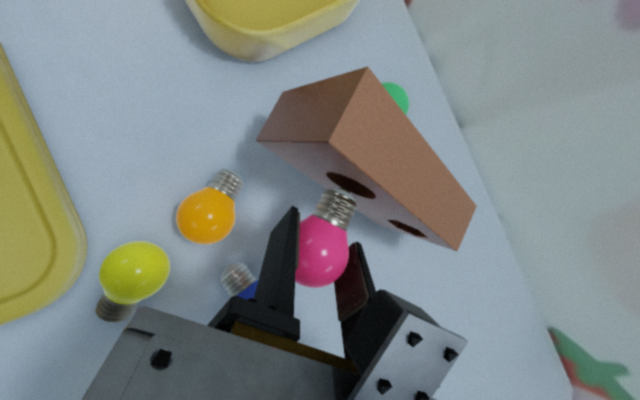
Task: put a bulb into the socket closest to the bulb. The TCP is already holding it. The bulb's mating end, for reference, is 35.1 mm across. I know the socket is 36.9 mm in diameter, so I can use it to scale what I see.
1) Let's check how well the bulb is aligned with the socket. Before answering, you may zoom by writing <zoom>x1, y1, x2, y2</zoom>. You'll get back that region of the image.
<zoom>200, 130, 410, 340</zoom>
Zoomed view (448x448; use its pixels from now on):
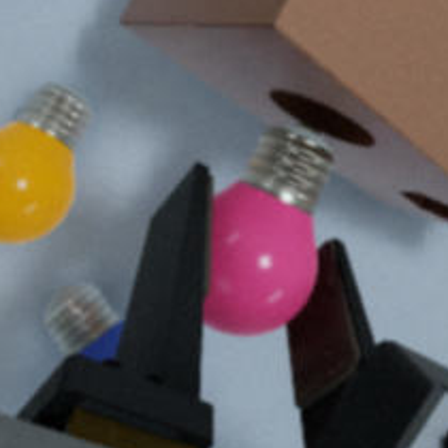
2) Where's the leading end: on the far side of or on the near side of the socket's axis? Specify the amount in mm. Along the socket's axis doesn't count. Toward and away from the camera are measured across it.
Can't tell exactly from this view: probably between 14 mm to the near side and 1 mm to the near side. I'd look again from closer, or from another side.
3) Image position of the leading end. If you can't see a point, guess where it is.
(310, 126)
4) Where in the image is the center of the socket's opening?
(321, 119)
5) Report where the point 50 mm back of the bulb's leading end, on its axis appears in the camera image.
(238, 274)
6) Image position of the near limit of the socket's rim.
(327, 106)
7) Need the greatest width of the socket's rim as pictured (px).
118 px
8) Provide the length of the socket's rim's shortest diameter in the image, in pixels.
26 px
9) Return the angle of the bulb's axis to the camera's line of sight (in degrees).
79°
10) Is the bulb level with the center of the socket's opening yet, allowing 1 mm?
No
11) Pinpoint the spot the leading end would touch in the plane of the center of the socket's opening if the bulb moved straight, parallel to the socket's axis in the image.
(316, 114)
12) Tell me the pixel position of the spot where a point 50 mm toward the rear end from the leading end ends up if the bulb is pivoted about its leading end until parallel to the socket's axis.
(236, 273)
